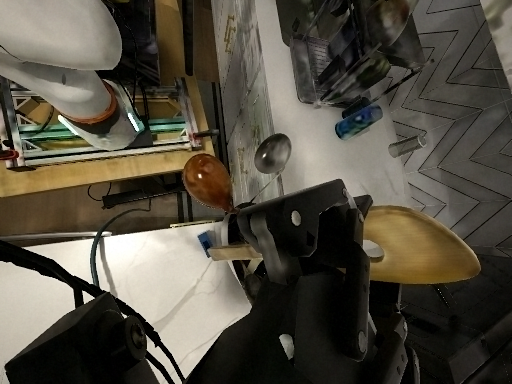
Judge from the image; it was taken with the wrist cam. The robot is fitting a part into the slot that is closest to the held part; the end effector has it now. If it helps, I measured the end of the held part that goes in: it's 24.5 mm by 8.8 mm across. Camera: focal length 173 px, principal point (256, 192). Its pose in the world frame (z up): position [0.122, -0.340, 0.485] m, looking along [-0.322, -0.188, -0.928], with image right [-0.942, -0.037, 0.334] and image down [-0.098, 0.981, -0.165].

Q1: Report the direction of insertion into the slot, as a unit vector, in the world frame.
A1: [0.00, 0.00, -1.00]
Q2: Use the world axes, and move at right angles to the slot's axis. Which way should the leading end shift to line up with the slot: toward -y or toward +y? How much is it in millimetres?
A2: Unclear from this view: probably between 3.0 mm -y and 7.0 mm +y. A closer look or another angle would help.
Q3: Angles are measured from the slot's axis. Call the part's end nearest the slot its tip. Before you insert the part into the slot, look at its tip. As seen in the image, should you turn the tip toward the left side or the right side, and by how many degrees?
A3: The right side, 20.5 degrees
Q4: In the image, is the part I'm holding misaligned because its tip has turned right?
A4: No
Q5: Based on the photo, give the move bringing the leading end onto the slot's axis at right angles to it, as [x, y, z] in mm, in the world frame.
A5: [0.1, -0.2, 0.0]
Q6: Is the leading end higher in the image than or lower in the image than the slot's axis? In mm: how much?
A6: Can't tell exactly from this view: probably between 7.0 mm higher and 4.0 mm lower. I'd look again from closer, or from another side.
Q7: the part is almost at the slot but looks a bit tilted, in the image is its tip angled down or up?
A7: its tip is angled down.
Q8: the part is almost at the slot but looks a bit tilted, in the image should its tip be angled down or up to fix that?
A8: its tip should be angled up.
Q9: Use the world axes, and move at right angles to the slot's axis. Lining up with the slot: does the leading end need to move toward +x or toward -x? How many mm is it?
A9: Hard to tell from this view: probably between 3.0 mm -x and 8.0 mm +x. A closer look or another angle would help.
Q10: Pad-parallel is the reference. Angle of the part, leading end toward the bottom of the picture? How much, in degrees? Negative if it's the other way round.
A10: 3.0
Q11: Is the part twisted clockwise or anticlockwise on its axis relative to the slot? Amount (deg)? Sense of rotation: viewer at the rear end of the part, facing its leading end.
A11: anticlockwise, 4.3°
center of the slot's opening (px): (207, 246)
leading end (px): (211, 253)
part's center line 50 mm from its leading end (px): (225, 252)
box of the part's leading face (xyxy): [206, 247, 216, 260]
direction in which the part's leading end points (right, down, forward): [-0.64, 0.29, 0.71]
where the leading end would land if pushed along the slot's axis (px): (207, 246)
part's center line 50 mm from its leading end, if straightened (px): (214, 259)
